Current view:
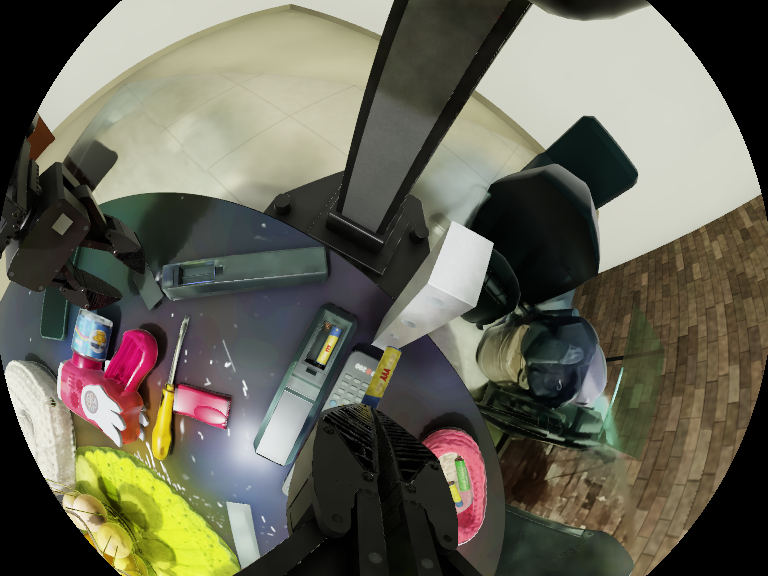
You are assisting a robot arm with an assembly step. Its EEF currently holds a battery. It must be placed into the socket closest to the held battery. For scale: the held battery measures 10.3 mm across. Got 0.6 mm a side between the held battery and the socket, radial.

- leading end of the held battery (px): [394, 348]
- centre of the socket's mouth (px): [409, 323]
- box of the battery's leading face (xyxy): [387, 344, 402, 352]
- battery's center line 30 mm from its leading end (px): [375, 391]
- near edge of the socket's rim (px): [410, 321]
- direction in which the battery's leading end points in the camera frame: [0.41, -0.83, 0.39]
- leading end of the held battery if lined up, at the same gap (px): [397, 350]
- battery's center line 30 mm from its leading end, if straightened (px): [375, 391]
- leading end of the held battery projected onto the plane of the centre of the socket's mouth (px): [406, 322]
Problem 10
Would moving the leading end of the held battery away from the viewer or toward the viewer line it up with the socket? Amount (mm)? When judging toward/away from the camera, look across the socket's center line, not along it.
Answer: Hard to tell from this view: somewhere between 6.0 mm toward and 4.0 mm away. I'd look again from closer, or from another side.
